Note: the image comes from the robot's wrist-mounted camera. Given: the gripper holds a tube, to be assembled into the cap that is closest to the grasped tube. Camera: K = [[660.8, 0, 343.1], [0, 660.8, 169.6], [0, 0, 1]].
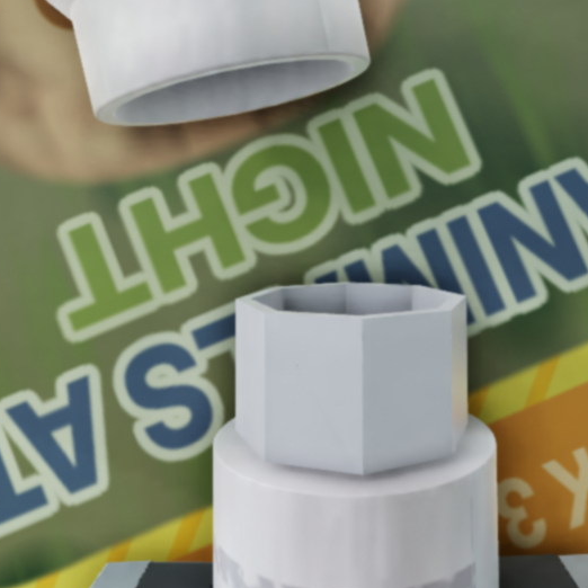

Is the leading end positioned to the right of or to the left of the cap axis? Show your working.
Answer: Leading end at (352, 296), cap at (237, 94)
Gap along the axis ≈ 23.3 mm
Pushed straight in, it lands at (303, 79)
Its miss has a component of 67.5 px right
Scale that way ≈ 9.53 px/mm
Offset = 67.5 / 9.53 = 7.1 mm
Answer: Right
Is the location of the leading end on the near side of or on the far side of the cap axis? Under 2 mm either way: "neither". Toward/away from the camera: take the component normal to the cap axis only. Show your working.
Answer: Leading end at (352, 296), cap at (237, 94)
Gap along the axis ≈ 23.3 mm
Pushed straight in, it lands at (303, 79)
Its miss has a component of 1.4 px to the near side
Scale that way ≈ 1.64 px/mm
Offset = 1.4 / 1.64 = 0.9 mm
Answer: neither
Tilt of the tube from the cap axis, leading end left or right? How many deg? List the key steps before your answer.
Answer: Leading end at (352, 296)
20 mm back along its center line: (354, 492)
If it were straight, that would be at (394, 486)
The difference has a component of 40.6 px left
At about 9.72 px/mm, that's 40.6 / 9.72 = 4.2 mm
Its tail end leans asin(4.2 / 20) = 12° that way, so its leading end points right
Answer: 12 degrees right
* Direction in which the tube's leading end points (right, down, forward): [-0.01, -1.00, 0.04]
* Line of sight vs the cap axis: 80 degrees
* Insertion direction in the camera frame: [-0.22, -0.98, 0.03]
